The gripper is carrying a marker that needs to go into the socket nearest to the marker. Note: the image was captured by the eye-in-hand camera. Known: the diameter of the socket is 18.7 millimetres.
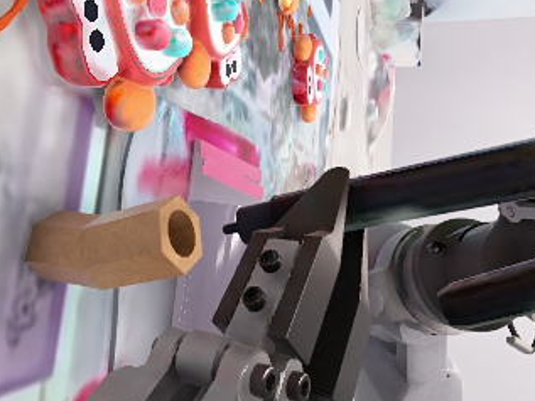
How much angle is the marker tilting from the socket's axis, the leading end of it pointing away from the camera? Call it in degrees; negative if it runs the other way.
0

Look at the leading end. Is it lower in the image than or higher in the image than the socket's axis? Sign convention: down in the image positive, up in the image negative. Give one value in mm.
2.3

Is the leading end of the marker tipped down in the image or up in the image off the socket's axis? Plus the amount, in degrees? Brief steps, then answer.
Leading end at (222, 230)
50 mm back along its center line: (367, 201)
If it were straight, that would be at (366, 198)
The difference has a component of 3.0 px down in the image
At about 3.41 px/mm, that's 3.0 / 3.41 = 0.9 mm
Its back end leans asin(0.9 / 50) = 1° that way, so its leading end points up in the image
=> up, 1°

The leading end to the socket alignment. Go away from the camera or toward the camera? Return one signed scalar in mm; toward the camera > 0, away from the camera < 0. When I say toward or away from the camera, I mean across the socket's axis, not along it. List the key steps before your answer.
Leading end at (222, 230), socket at (182, 233)
Gap along the axis ≈ 23.4 mm
Pushed straight in, it lands at (167, 242)
Its miss has a component of 16.3 px toward the camera
Scale that way ≈ 1.53 px/mm
Offset = 16.3 / 1.53 = 10.7 mm
=> -10.7
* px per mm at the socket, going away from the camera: 1.4
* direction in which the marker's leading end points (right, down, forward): [-0.87, 0.26, 0.41]
